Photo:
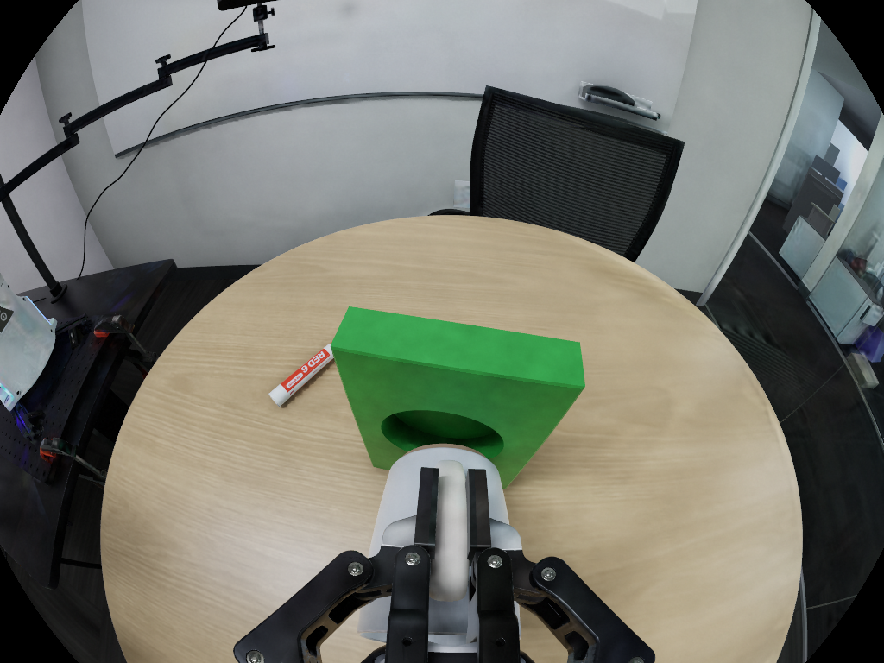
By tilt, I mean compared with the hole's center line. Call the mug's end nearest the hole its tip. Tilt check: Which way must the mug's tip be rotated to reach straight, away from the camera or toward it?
The tip must be rotated 17° toward the camera.

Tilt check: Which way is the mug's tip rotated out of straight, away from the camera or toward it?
The tip is rotated 17° away from the camera.

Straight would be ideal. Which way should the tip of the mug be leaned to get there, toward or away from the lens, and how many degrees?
Toward the lens, 17°

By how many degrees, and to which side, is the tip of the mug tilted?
6° to the left

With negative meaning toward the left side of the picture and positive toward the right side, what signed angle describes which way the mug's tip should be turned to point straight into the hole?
+6°

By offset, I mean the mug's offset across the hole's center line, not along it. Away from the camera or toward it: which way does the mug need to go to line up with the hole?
toward

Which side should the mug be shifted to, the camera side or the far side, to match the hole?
The camera side, 30.9 mm.

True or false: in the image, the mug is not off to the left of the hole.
True

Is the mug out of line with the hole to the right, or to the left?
right

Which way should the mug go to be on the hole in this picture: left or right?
left
